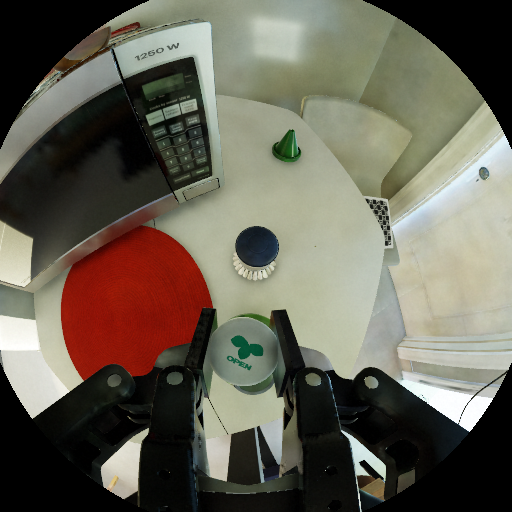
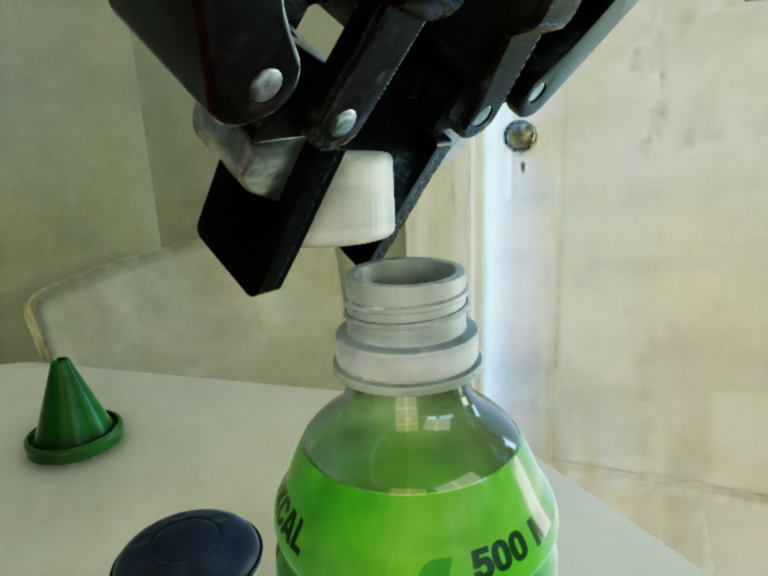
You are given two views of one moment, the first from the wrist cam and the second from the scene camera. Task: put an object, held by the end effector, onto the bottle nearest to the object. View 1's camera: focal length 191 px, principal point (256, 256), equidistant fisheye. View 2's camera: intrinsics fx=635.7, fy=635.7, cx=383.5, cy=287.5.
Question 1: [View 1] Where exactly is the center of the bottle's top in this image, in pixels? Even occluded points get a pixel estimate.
(253, 374)

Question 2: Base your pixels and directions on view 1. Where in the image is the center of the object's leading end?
(243, 346)

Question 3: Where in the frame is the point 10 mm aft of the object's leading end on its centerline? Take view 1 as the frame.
(243, 350)

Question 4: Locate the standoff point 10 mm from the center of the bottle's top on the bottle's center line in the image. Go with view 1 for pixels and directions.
(254, 380)

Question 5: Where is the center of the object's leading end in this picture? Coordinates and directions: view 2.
(326, 235)

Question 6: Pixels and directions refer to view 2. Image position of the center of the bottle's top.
(405, 270)

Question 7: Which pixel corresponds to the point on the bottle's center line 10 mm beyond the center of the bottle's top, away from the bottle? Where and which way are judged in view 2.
(403, 223)

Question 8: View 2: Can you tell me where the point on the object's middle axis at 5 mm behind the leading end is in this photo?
(325, 212)

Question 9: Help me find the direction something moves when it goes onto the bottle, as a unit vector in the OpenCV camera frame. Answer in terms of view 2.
[0.04, 0.96, 0.28]

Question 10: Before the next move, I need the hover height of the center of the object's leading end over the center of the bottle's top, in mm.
6.8

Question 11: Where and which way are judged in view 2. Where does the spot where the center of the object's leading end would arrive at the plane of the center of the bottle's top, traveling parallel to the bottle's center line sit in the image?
(328, 265)

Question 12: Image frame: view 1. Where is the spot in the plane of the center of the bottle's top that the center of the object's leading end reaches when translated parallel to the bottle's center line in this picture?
(243, 344)

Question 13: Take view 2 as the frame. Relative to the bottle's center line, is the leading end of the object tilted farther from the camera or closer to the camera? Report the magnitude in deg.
1° closer

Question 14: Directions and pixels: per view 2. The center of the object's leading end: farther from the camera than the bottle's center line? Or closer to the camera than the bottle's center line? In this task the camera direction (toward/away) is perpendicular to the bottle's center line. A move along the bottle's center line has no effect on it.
farther

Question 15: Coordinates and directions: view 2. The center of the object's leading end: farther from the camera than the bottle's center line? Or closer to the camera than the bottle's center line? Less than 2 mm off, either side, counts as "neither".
farther
